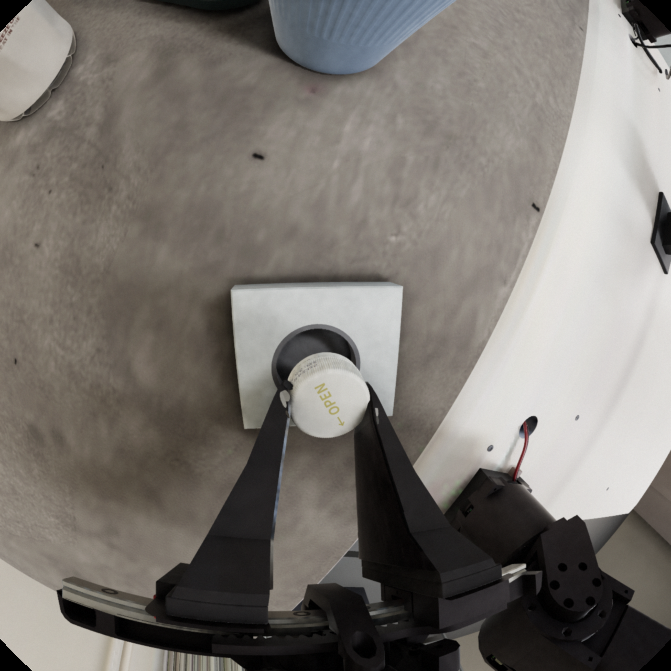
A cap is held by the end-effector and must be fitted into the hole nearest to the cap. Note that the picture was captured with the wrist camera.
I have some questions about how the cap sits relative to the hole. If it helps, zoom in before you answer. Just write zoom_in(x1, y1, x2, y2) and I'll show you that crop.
zoom_in(240, 300, 400, 460)
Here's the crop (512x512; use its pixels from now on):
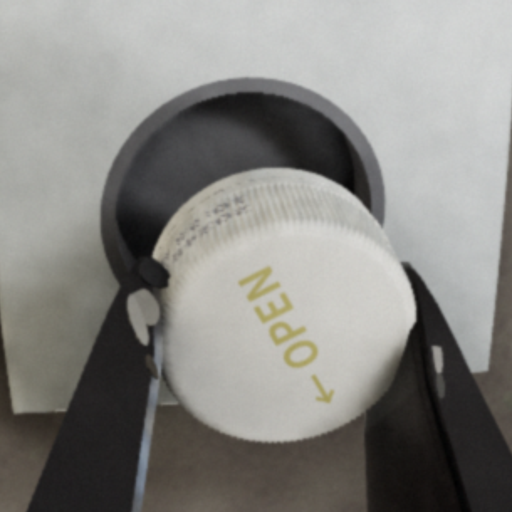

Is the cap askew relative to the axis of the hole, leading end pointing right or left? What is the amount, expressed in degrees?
Right, 2°

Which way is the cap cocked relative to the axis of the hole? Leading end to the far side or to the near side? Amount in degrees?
Near side, 2°

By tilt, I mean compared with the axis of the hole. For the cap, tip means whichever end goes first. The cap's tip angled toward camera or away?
toward

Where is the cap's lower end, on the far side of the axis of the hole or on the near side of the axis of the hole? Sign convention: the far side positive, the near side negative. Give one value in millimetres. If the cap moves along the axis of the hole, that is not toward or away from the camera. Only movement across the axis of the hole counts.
3.6

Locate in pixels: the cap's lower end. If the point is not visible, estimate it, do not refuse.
[268, 277]

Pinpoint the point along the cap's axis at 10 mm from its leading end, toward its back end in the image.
[282, 318]

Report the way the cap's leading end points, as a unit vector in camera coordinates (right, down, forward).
[-0.19, -0.33, 0.93]

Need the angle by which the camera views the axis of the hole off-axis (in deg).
24°

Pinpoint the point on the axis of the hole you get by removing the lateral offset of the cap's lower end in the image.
[259, 254]

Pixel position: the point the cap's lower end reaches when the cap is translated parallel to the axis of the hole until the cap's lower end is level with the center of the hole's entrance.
[254, 240]
